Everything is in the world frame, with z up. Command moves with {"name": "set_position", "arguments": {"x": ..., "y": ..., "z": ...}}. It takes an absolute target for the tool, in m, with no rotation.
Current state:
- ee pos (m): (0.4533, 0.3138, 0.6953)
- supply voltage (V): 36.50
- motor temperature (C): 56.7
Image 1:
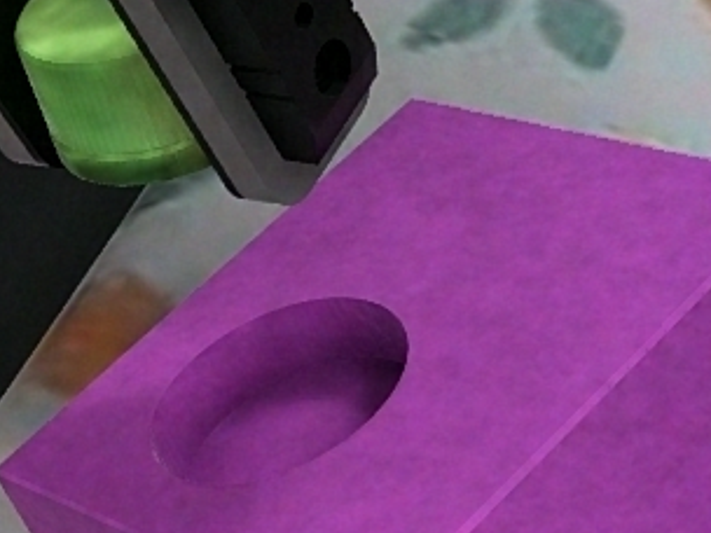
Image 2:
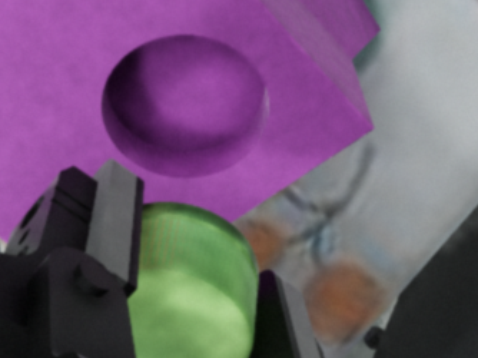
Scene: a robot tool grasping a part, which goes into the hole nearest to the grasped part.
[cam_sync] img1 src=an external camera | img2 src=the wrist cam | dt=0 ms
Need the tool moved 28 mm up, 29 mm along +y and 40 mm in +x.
{"name": "set_position", "arguments": {"x": 0.4933, "y": 0.3428, "z": 0.7233}}
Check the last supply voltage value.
36.50 V
